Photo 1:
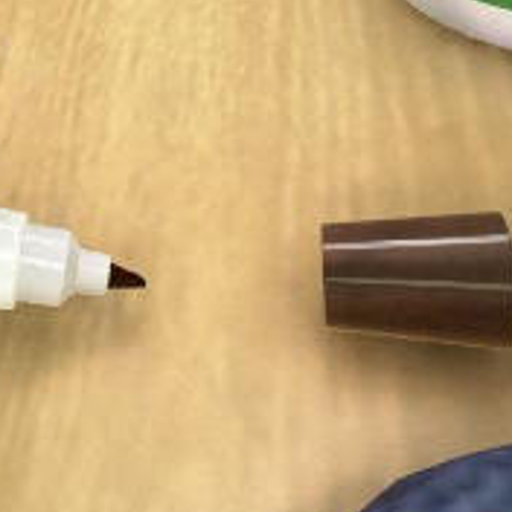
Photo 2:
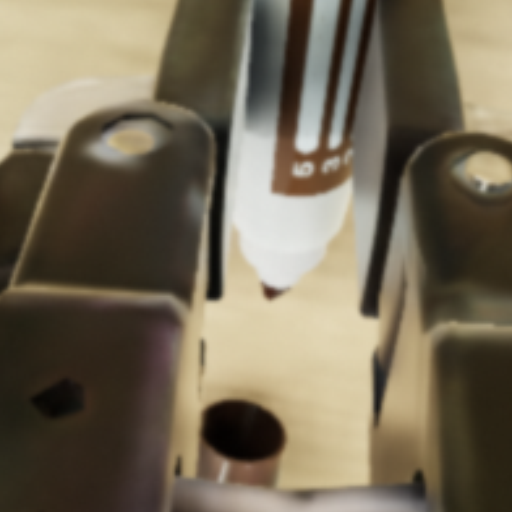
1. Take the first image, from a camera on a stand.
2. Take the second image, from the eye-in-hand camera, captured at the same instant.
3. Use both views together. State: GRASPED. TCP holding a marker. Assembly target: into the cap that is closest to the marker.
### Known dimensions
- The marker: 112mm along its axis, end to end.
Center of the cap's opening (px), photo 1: x=323, y=275
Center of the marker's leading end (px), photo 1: x=147, y=282
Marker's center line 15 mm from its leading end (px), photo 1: x=54, y=267
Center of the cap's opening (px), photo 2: x=241, y=430
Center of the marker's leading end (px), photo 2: x=278, y=294
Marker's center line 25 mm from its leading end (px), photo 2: x=292, y=185
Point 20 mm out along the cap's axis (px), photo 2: x=265, y=338
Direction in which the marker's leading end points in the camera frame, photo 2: [-0.12, 0.53, 0.84]
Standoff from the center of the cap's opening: 26.4 mm
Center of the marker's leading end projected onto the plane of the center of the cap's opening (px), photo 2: x=246, y=418
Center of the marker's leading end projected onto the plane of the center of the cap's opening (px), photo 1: x=323, y=287
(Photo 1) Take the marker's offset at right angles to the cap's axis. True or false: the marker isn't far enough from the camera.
False
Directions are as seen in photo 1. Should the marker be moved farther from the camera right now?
No
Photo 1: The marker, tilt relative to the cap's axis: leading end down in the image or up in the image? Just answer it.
Down
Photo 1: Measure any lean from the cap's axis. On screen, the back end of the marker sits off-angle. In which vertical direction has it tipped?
Up
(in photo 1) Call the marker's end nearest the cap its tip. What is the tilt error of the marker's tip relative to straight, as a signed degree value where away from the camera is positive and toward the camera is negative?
+17°
